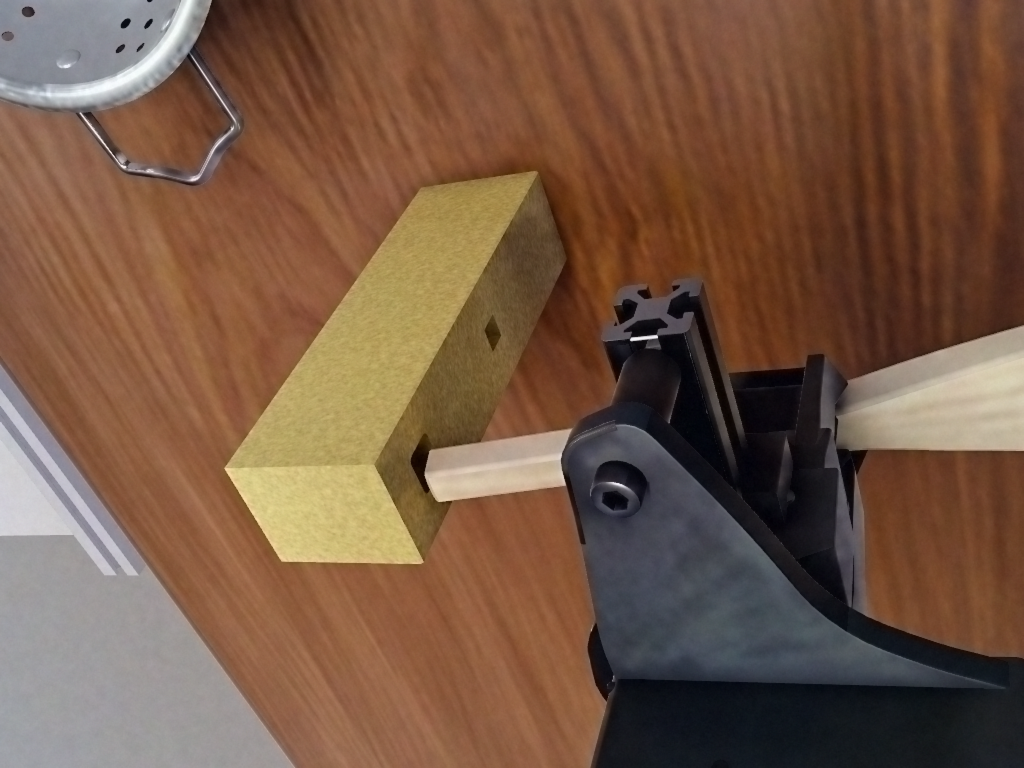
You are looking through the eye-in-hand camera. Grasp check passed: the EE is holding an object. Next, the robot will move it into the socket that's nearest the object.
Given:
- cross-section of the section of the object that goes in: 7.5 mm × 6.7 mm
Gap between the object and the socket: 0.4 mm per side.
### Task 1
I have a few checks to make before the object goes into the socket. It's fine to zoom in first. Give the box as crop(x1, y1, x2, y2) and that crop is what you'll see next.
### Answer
crop(370, 390, 550, 570)
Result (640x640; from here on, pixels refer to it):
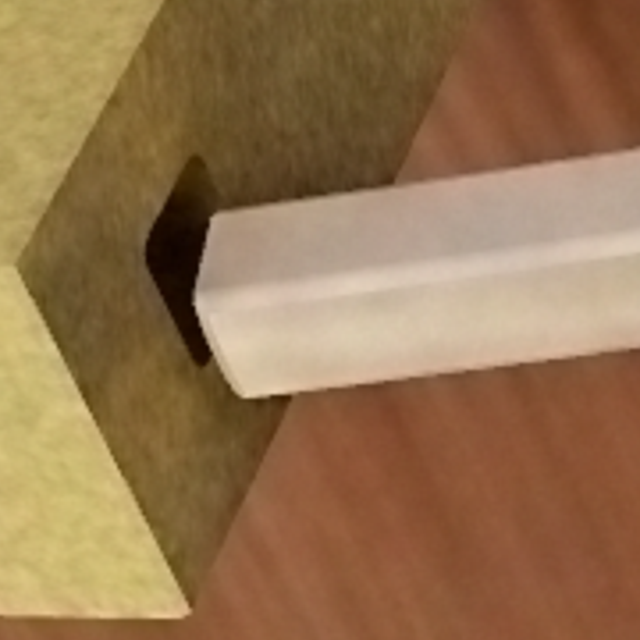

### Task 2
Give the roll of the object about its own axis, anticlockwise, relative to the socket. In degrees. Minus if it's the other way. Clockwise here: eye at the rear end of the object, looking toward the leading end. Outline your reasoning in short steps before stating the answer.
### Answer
Across its leading end, its midline runs from (205, 356) to (229, 257)
Matched to the socket, that would run from (203, 353) to (231, 260)
So it's rolled about 5° anticlockwise
Answer: +5

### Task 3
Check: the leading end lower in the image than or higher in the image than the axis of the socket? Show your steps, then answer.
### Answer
Leading end at (217, 306), socket at (198, 260)
Gap along the axis ≈ 0.8 mm
Pushed straight in, it lands at (203, 306)
Its miss has a component of 45.8 px toward the bottom of the picture
Scale that way ≈ 20.58 px/mm
Offset = 45.8 / 20.58 = 2.2 mm
Answer: Lower

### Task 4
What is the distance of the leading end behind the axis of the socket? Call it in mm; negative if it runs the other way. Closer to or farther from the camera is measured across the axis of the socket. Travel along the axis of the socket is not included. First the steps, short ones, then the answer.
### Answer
Leading end at (217, 306), socket at (198, 260)
Gap along the axis ≈ 0.8 mm
Pushed straight in, it lands at (203, 306)
Its miss has a component of 4.0 px away from the viewer
Scale that way ≈ 10.13 px/mm
Offset = 4.0 / 10.13 = 0.4 mm
Answer: +0.4

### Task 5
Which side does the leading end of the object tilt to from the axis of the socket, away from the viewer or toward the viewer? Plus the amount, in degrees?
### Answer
Toward, 7 degrees

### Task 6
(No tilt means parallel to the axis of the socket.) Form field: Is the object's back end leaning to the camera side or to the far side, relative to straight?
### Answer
The back end leans 7° to the far side.

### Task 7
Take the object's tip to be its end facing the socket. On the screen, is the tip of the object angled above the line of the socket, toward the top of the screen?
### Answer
No

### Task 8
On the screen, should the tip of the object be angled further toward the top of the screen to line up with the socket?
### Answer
Yes

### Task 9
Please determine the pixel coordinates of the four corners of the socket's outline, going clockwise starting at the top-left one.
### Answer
(195, 144), (254, 270), (200, 377), (139, 250)

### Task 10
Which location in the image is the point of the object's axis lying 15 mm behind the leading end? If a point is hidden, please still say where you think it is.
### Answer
(508, 269)

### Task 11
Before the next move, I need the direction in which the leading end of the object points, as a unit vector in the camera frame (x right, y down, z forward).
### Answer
[-0.94, 0.14, 0.30]

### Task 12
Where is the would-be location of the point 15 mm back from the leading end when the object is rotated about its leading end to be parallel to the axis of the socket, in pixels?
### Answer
(496, 300)
